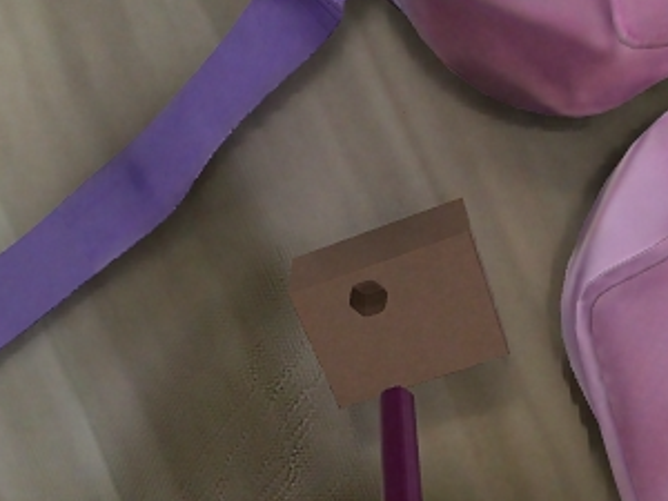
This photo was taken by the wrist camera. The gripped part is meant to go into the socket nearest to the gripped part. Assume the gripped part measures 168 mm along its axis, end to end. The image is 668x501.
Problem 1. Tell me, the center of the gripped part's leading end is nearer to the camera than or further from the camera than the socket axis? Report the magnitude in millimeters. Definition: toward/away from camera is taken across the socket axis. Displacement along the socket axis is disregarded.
3.3 mm further

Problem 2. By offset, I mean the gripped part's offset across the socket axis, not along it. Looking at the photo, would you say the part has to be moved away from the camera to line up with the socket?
No

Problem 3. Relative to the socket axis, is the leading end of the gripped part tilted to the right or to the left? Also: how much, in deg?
0 degrees

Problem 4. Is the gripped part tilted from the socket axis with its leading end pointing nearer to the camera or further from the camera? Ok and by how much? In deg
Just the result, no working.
4 degrees nearer

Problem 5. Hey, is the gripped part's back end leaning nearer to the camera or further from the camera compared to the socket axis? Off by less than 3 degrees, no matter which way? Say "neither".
further

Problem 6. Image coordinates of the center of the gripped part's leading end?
(396, 399)

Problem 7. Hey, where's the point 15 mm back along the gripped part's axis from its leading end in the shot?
(398, 440)

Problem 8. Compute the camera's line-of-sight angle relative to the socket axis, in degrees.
25

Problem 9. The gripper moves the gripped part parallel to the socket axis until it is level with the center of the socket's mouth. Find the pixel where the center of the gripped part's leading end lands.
(391, 309)

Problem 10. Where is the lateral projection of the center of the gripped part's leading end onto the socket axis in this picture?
(369, 387)

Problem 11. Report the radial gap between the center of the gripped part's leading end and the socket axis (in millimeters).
6.8
